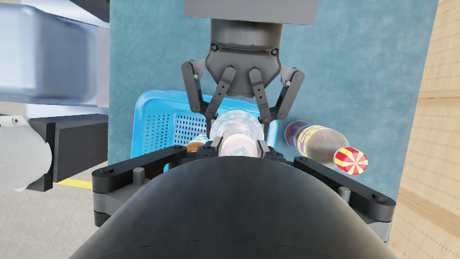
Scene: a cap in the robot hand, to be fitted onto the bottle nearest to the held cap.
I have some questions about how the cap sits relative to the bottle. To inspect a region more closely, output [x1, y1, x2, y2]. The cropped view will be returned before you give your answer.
[190, 110, 290, 210]
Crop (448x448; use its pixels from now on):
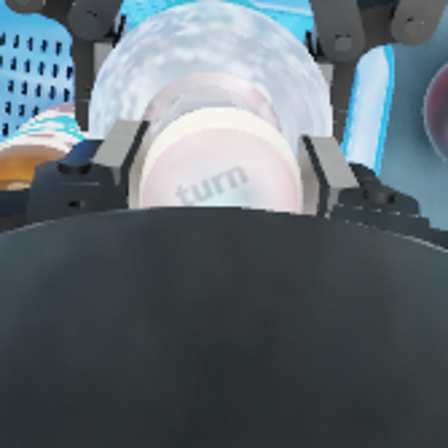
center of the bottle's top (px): (209, 160)
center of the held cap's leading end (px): (220, 185)
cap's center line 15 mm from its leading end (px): (220, 203)
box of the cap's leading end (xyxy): [141, 107, 299, 262]
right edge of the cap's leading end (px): (300, 186)
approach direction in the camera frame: [0.03, -0.13, 0.99]
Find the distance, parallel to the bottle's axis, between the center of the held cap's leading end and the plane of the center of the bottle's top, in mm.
Hard to tell from nearly end-on: probably 2 to 21 mm. A side view would help.
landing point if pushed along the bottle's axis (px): (220, 179)
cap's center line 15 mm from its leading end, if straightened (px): (221, 204)
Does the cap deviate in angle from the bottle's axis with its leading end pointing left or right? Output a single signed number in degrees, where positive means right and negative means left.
1
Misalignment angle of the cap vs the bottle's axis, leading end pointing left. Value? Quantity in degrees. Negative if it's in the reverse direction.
-1
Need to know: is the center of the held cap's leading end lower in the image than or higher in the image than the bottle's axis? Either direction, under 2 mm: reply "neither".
lower
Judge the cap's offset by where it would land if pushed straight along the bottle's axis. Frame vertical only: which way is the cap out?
Toward the bottom
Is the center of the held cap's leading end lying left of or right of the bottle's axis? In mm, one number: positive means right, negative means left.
2.2
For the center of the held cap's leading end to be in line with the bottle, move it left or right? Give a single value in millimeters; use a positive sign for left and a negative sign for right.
2.2
